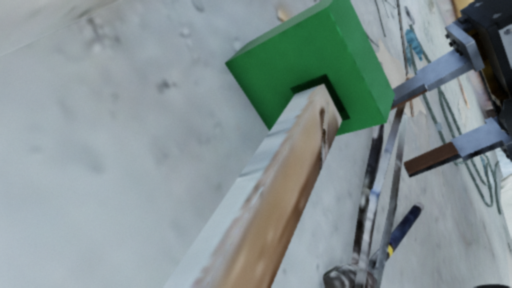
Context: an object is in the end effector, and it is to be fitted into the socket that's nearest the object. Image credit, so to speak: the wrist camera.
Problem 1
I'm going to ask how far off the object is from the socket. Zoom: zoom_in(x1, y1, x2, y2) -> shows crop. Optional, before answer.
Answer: zoom_in(200, 10, 420, 230)
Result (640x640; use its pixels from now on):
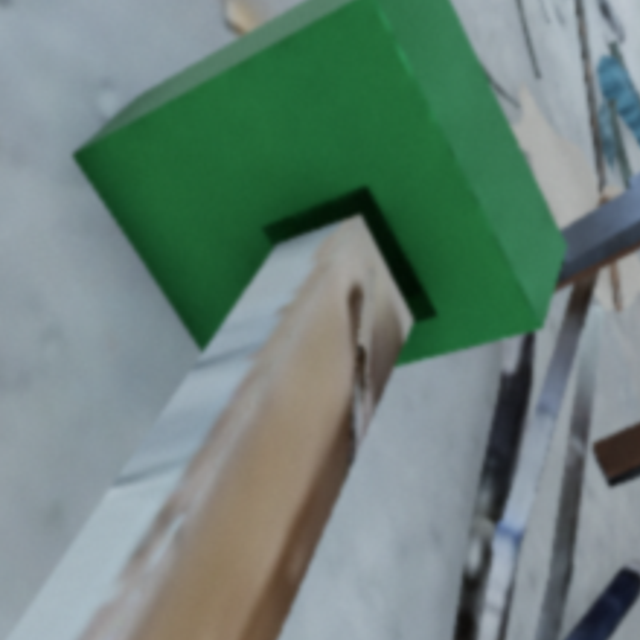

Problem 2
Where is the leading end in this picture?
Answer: (345, 281)

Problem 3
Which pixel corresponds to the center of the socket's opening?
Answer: (348, 271)

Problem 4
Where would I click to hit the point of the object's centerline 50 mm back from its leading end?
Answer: (261, 417)

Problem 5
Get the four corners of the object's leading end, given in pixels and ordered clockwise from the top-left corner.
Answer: (278, 242), (361, 212), (414, 320), (331, 343)

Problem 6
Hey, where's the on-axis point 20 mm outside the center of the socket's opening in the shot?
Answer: (318, 323)

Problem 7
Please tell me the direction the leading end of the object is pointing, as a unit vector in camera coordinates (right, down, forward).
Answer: [0.43, -0.56, 0.71]

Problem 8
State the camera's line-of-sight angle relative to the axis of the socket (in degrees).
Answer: 36°

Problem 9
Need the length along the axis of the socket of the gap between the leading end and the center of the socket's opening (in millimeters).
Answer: 1.1 mm

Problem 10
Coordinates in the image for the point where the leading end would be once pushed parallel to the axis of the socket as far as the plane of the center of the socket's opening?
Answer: (347, 278)

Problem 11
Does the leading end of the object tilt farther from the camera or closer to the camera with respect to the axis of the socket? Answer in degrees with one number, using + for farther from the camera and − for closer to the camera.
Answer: 3

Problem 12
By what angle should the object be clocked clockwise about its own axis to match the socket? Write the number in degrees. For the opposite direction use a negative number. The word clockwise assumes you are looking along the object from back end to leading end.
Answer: -2

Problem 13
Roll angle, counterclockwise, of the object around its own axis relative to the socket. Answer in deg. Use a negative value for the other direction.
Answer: -2

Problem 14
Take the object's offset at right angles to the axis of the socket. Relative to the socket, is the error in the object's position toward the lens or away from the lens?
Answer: Away from the lens

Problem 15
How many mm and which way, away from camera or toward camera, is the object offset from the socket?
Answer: 1.8 mm away from the camera.
